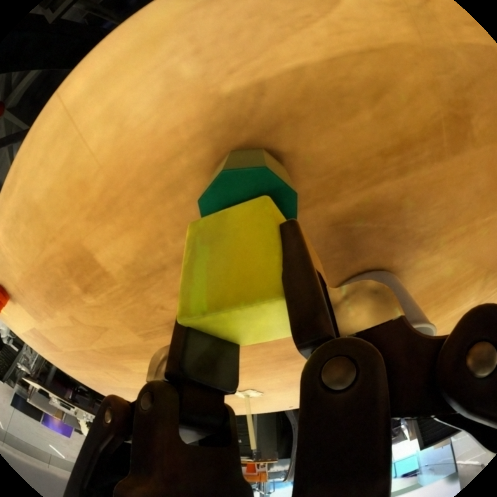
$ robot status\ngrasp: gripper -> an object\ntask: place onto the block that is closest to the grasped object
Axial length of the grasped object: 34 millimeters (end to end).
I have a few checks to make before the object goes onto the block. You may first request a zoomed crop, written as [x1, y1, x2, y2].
[120, 120, 350, 350]
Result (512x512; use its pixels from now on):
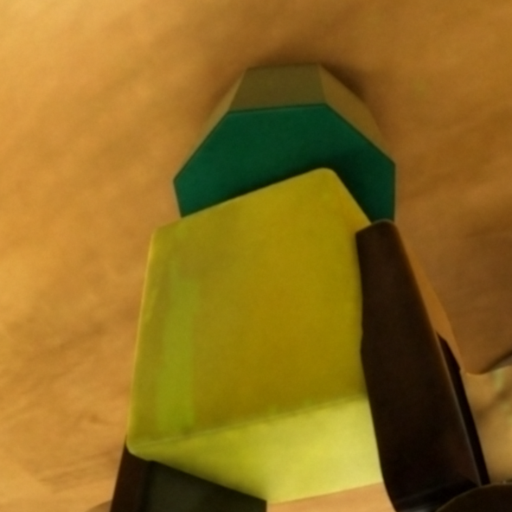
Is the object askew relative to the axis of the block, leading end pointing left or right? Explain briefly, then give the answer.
Leading end at [286, 253]
30 mm back along its center line: [306, 433]
If it were straight, that would be at [282, 401]
The difference has a component of 25.7 px right
At about 8.73 px/mm, that's 25.7 / 8.73 = 2.9 mm
Its tail end leans asin(2.9 / 30) = 6° that way, so its leading end points left
Final answer: Left
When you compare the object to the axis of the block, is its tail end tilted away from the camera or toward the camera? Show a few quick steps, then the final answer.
If it were straight, the object would be seen about 32° from end-on
It's seen about 46° from end-on
Its tail end leans 46 - 32 = 14° away from the camera, so its leading end points toward the camera
Final answer: Away
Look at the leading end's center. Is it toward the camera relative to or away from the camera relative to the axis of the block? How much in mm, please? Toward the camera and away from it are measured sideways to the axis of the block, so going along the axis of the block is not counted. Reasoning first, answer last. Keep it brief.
Leading end at [286, 253], block at [286, 213]
Gap along the axis ≈ 9.5 mm
Pushed straight on, it lands at [287, 224]
Its miss has a component of 11.0 px away from the camera
Scale that way ≈ 5.13 px/mm
Offset = 11.0 / 5.13 = 2.1 mm
Final answer: Away, 2.1 mm
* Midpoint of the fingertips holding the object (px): [297, 320]
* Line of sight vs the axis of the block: 28°
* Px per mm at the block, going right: 5.9
